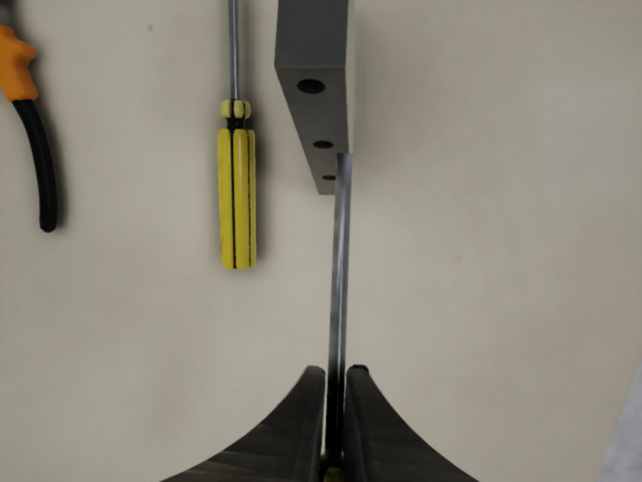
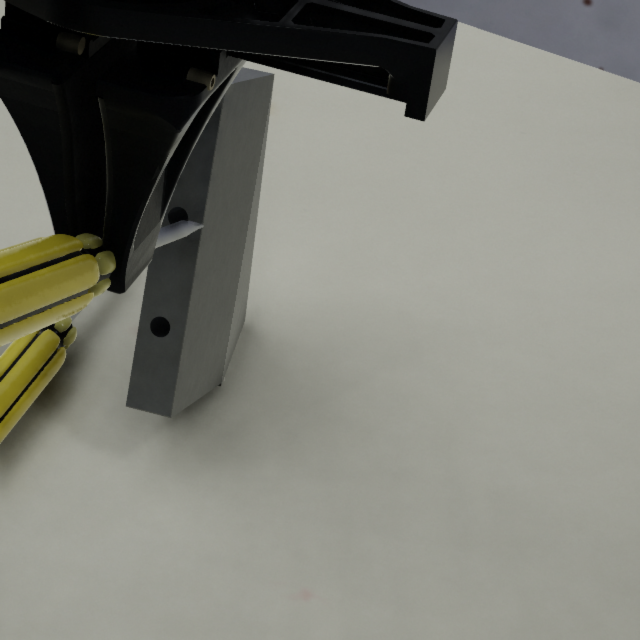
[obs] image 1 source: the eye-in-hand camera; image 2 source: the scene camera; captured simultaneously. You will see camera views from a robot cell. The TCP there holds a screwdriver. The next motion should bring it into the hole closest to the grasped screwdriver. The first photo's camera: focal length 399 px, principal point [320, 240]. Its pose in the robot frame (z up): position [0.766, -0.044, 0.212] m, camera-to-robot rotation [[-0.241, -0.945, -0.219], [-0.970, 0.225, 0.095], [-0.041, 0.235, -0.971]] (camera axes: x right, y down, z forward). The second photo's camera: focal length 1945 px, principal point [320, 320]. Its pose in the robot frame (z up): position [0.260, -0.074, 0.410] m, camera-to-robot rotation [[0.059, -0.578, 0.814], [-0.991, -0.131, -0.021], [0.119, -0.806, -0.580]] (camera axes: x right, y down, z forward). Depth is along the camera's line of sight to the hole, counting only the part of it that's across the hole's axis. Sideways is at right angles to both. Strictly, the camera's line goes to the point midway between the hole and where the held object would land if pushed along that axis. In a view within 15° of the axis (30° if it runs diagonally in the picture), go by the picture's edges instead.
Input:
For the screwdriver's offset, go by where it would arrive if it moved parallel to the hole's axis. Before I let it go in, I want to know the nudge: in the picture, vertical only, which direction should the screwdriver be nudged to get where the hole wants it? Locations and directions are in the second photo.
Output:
Up
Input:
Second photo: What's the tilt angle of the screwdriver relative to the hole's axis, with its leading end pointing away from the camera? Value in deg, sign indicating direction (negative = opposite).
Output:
1
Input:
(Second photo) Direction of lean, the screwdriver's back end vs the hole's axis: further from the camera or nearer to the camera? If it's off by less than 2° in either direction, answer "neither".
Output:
neither
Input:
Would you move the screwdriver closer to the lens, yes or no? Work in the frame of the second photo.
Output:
No
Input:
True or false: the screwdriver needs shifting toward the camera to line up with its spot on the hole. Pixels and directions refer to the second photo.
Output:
False
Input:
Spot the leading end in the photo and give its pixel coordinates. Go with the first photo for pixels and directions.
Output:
[344, 153]
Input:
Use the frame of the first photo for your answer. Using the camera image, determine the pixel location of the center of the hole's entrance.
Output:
[323, 144]
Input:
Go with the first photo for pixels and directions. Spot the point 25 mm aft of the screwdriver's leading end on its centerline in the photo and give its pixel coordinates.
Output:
[341, 230]
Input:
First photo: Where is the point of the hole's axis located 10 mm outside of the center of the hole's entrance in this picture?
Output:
[321, 174]
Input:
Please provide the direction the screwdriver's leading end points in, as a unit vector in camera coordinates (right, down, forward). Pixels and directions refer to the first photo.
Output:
[0.04, -0.99, 0.16]
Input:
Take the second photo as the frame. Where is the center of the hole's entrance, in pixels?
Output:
[178, 217]
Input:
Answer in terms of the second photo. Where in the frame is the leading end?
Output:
[195, 223]
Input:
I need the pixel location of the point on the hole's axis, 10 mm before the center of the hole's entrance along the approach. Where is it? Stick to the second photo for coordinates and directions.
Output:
[167, 221]
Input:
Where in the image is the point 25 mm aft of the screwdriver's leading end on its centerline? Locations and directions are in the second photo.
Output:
[169, 233]
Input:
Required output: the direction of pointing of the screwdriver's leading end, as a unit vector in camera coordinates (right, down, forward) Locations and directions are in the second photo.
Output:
[0.25, -0.16, 0.95]
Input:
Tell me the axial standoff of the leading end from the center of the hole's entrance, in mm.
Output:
2.9
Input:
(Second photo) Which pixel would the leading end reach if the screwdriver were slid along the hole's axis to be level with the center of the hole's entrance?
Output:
[198, 222]
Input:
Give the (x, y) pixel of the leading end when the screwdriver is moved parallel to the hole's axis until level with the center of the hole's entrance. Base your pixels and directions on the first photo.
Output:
[344, 145]
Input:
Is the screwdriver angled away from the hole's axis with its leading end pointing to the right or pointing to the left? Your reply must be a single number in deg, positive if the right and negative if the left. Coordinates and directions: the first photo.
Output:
0
